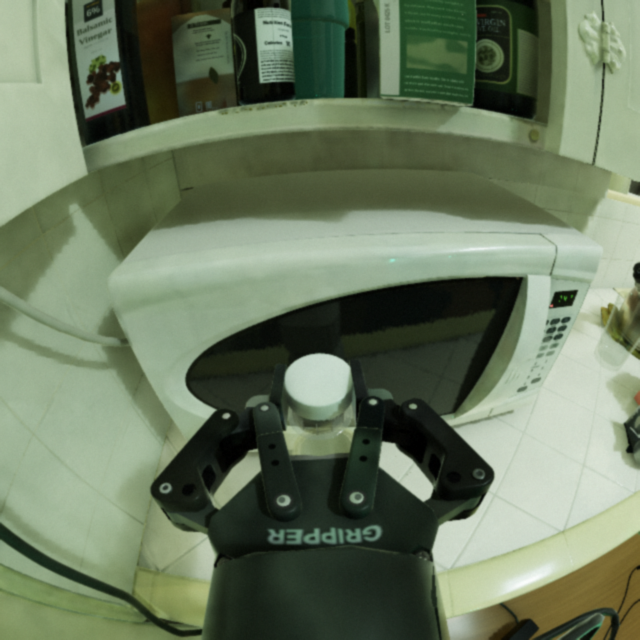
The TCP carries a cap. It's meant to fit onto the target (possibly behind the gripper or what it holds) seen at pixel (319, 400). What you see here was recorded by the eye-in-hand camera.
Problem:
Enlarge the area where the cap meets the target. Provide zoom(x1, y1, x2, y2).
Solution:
zoom(280, 350, 390, 460)
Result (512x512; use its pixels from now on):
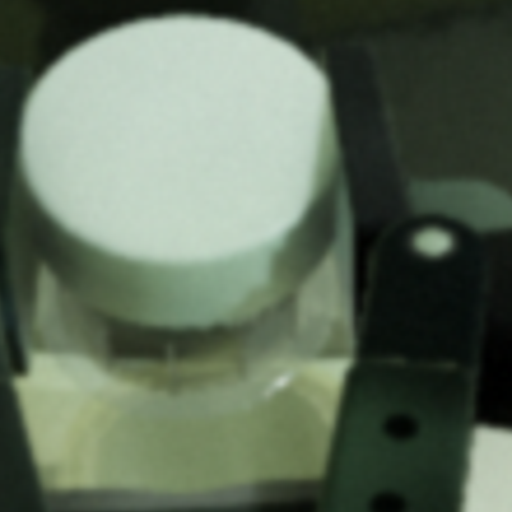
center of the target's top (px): [181, 237]
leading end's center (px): [184, 198]
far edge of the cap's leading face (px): [175, 83]
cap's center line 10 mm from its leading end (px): [180, 147]
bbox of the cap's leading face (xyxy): [27, 83, 342, 328]
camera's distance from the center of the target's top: 18.9 cm
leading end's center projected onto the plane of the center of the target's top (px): [184, 207]
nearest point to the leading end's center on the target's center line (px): [180, 227]
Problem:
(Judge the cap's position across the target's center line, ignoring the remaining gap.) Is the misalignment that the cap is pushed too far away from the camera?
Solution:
Yes
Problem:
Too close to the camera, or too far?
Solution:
Too far.
